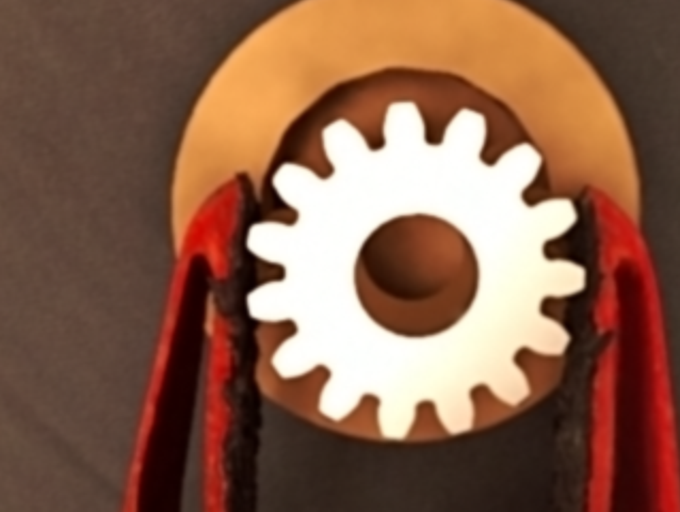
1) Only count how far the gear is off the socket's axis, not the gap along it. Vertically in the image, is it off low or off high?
Low
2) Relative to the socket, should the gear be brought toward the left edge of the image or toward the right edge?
It should be brought toward the left edge.
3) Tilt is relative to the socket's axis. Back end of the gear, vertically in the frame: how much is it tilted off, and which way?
2°, up
